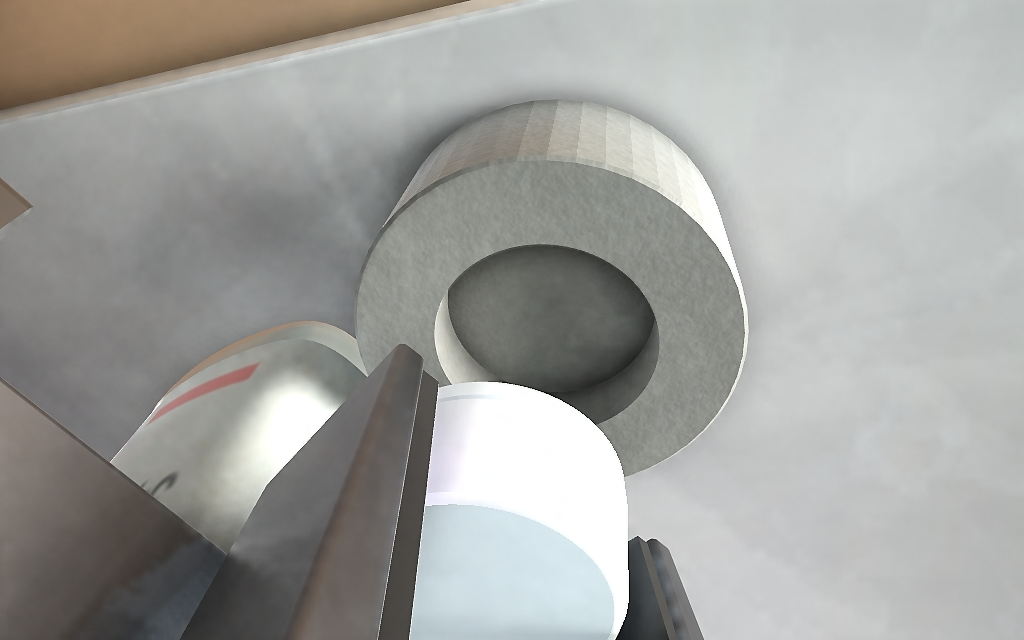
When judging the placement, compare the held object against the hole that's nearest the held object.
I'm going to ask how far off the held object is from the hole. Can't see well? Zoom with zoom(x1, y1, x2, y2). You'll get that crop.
zoom(250, 30, 860, 640)
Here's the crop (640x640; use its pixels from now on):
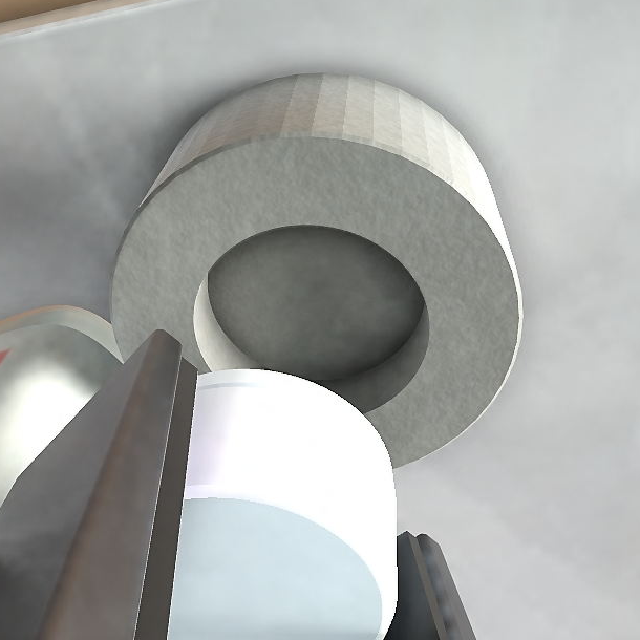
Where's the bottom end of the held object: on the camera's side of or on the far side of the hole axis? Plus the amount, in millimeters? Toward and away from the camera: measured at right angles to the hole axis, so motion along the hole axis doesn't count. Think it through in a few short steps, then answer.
Leading end at (257, 477), hole at (309, 331)
Gap along the axis ≈ 28.4 mm
Pushed straight in, it lands at (279, 357)
Its miss has a component of 30.6 px away from the camera
Scale that way ≈ 4.87 px/mm
Offset = 30.6 / 4.87 = 6.3 mm
=> 6.3 mm to the far side
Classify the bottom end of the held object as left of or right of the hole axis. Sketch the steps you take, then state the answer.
Leading end at (257, 477), hole at (309, 331)
Gap along the axis ≈ 28.4 mm
Pushed straight in, it lands at (279, 357)
Its miss has a component of 25.4 px left
Scale that way ≈ 5.96 px/mm
Offset = 25.4 / 5.96 = 4.3 mm
=> Left
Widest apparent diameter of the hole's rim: 236 px
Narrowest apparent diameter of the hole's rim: 195 px
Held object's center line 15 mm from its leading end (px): (241, 564)
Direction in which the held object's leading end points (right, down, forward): [0.11, -0.52, 0.85]
